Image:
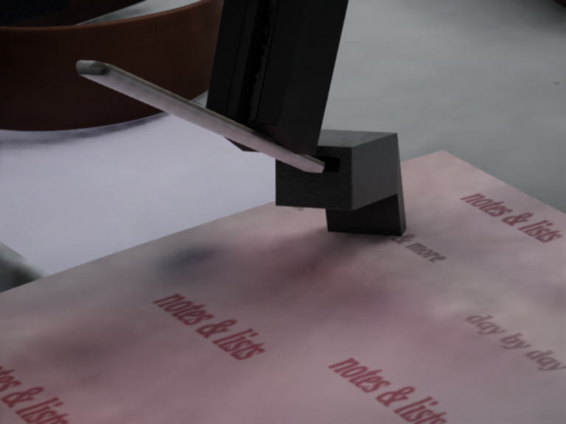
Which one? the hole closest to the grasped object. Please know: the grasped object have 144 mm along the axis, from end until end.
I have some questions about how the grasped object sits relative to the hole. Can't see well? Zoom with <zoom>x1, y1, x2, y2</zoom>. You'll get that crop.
<zoom>270, 110, 380, 220</zoom>
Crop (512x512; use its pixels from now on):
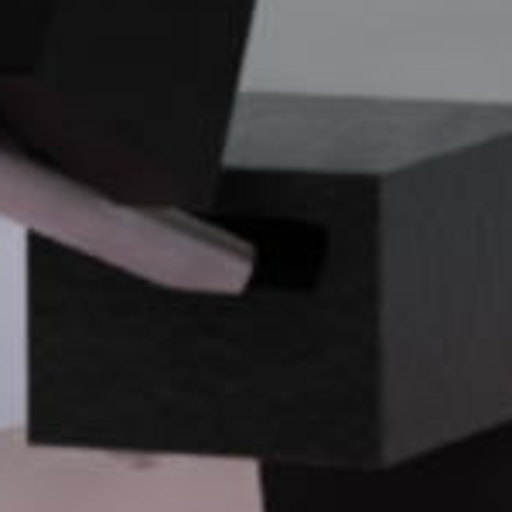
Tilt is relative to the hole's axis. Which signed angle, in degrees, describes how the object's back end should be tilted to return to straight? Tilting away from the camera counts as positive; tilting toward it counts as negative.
+5.3°
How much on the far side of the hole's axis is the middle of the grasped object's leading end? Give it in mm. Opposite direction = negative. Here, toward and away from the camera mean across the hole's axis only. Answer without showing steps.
0.7
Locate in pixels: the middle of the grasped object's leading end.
(215, 268)
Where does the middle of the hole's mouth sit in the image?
(263, 252)
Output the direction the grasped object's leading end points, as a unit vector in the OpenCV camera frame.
[0.40, 0.15, 0.90]
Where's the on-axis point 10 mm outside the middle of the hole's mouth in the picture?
(202, 272)
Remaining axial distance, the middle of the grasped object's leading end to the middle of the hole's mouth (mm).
6.4 mm
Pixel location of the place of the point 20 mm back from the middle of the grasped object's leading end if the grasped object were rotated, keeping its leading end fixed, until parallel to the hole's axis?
(90, 308)
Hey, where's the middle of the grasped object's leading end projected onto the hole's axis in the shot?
(224, 265)
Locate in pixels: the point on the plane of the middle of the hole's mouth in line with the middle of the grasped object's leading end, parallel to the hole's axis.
(253, 255)
